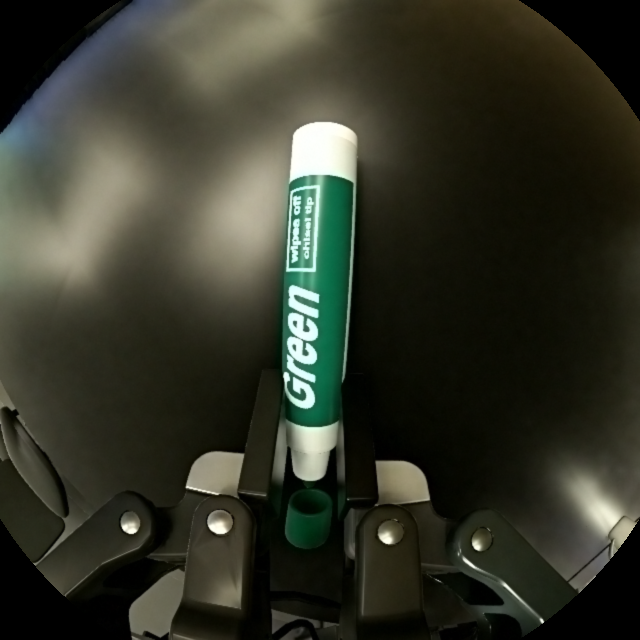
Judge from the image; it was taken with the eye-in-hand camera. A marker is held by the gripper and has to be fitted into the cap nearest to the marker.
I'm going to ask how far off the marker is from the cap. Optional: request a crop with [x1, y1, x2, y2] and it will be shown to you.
[220, 380, 400, 560]
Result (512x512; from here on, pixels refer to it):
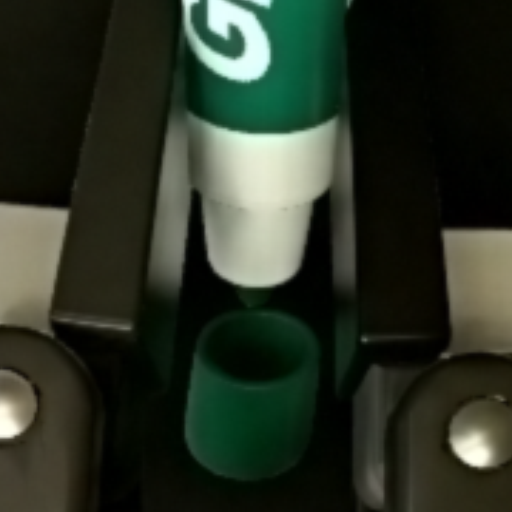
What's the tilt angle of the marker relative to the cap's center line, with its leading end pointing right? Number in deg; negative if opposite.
-1
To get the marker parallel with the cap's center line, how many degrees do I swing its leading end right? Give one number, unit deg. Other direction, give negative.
1
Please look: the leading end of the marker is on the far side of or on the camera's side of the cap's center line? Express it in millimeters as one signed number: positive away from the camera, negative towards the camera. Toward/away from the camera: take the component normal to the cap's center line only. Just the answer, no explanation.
-1
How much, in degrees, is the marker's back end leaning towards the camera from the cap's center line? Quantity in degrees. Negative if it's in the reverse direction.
0
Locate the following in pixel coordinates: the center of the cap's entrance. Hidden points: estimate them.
[258, 345]
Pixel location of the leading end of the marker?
[253, 299]
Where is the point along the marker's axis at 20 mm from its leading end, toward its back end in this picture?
[258, 173]
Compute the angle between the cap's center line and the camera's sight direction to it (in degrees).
42
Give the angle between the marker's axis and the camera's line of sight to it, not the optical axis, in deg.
45
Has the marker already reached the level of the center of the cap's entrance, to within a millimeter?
no
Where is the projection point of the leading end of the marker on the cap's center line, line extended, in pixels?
[259, 296]
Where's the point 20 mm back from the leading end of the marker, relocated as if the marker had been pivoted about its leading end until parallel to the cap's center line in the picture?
[256, 173]
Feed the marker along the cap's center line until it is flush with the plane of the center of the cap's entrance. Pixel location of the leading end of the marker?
[252, 348]
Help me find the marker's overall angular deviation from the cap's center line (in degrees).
1
